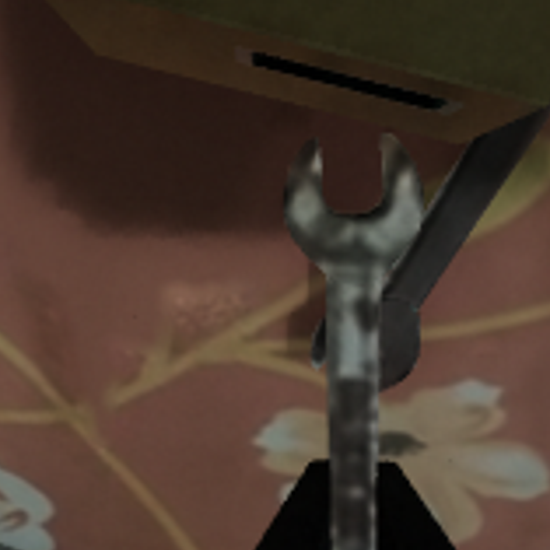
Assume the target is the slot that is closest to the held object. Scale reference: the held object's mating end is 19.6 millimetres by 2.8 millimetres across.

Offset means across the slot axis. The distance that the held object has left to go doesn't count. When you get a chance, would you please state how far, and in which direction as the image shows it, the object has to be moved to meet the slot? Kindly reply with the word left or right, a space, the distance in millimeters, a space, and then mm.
left 2 mm
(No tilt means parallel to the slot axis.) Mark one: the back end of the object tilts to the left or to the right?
right
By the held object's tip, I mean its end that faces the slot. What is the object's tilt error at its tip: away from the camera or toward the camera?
The tip is off by 11° toward the camera.
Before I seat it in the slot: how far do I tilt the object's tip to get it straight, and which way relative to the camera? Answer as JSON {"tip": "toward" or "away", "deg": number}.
{"tip": "away", "deg": 11}
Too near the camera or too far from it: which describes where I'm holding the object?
Too far from it.
